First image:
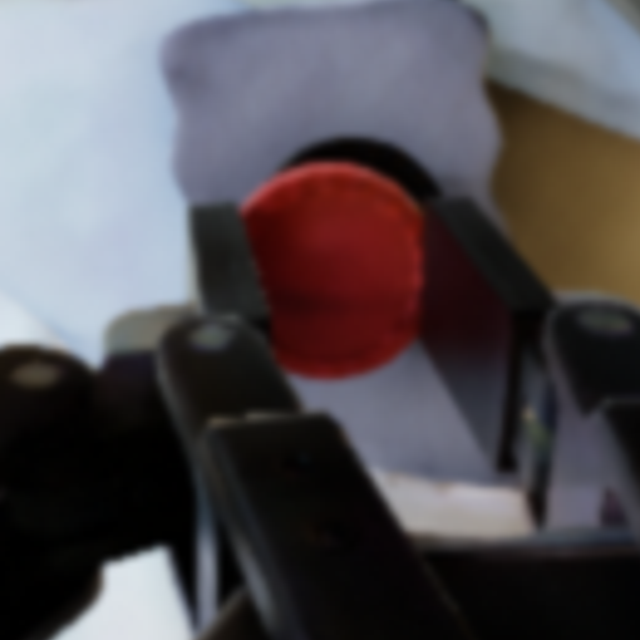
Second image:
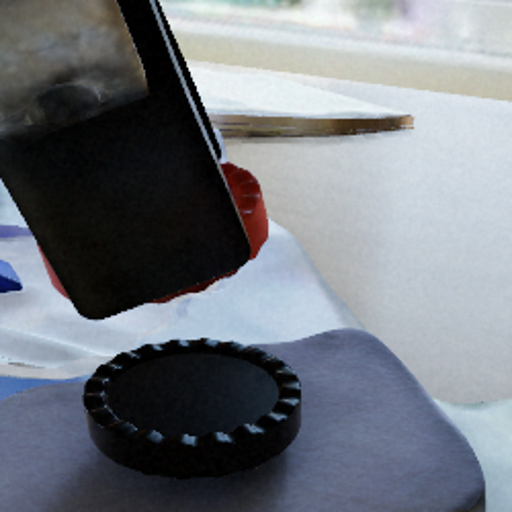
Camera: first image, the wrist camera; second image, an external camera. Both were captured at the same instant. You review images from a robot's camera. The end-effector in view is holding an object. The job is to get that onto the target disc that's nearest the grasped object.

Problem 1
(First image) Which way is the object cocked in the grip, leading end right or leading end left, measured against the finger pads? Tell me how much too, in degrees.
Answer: Unclear from this view: somewhere between 11° left and 17° right. I'd look again from closer, or from another side.
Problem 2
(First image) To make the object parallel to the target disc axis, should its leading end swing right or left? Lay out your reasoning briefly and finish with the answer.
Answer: Leading end at (328, 265)
10 mm back along its center line: (341, 285)
If it were straight, that would be at (333, 270)
The difference has a component of 8.6 px right
At about 7.24 px/mm, that's 8.6 / 7.24 = 1.2 mm
Its back end leans asin(1.2 / 10) = 7° that way, so its leading end points left
=> right
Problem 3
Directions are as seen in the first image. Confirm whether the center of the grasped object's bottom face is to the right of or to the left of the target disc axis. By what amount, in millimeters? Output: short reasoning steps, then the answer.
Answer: Leading end at (328, 265), target disc at (353, 233)
Gap along the axis ≈ 19.0 mm
Pushed straight on, it lands at (318, 257)
Its miss has a component of 34.5 px left
Scale that way ≈ 6.17 px/mm
Offset = 34.5 / 6.17 = 5.6 mm
=> 5.6 mm left
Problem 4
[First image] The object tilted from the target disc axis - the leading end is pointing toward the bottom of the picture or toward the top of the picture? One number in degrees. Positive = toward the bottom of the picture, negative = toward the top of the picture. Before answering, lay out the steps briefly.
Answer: Leading end at (328, 265)
10 mm back along its center line: (341, 285)
If it were straight, that would be at (333, 270)
The difference has a component of 14.9 px toward the bottom of the picture
At about 7.18 px/mm, that's 14.9 / 7.18 = 2.1 mm
Its back end leans asin(2.1 / 10) = 12° that way, so its leading end points toward the top of the picture
=> -12
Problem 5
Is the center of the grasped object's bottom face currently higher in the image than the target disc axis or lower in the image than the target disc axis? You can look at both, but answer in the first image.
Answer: lower
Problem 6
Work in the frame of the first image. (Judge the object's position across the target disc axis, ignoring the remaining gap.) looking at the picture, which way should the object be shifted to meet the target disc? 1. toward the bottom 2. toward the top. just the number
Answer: 2
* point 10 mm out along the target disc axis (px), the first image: (360, 236)
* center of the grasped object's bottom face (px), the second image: (161, 247)
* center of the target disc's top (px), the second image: (193, 383)
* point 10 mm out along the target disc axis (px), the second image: (192, 321)
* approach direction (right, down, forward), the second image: [-0.05, 0.90, 0.43]
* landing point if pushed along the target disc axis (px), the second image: (165, 366)
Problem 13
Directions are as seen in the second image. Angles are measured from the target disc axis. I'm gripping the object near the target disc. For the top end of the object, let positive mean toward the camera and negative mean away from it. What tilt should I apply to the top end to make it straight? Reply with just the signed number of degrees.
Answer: -7
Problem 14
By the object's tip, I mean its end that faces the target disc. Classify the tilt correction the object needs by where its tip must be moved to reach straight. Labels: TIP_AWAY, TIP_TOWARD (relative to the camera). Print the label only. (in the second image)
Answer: TIP_TOWARD
